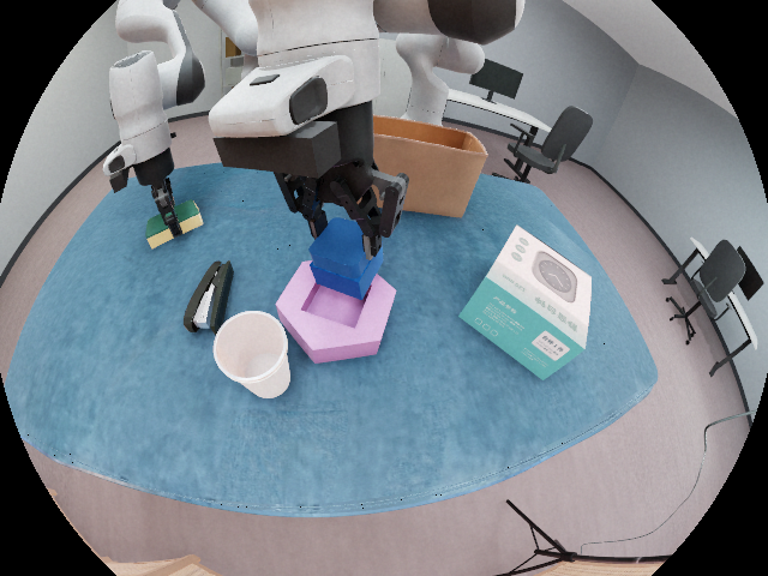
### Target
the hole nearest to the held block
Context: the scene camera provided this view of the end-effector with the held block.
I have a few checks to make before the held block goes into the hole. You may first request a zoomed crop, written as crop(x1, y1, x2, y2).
crop(250, 210, 420, 380)
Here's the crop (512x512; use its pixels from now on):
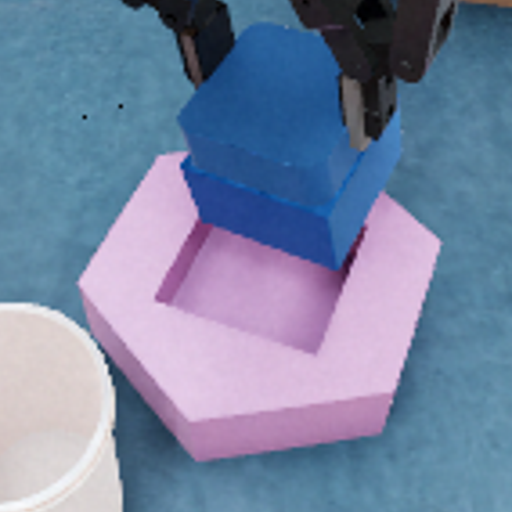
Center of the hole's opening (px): (264, 261)
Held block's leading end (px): (302, 186)
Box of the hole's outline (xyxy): [151, 179, 368, 356]
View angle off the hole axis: 37°
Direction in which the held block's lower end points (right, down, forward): [0.03, 0.55, 0.84]
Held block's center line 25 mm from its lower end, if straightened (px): (306, 144)
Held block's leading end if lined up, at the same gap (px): (264, 238)
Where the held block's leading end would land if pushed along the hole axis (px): (300, 209)
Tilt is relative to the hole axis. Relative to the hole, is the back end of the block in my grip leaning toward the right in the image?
No
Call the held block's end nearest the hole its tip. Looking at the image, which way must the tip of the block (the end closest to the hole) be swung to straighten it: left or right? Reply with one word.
left
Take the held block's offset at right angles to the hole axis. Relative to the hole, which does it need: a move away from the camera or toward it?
toward
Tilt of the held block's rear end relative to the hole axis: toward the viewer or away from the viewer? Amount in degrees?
6° toward
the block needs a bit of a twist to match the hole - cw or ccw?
ccw
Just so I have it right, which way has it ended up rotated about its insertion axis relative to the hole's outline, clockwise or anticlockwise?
Clockwise
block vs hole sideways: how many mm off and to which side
14.2 mm, right
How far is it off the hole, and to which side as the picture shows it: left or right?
14.2 mm to the right
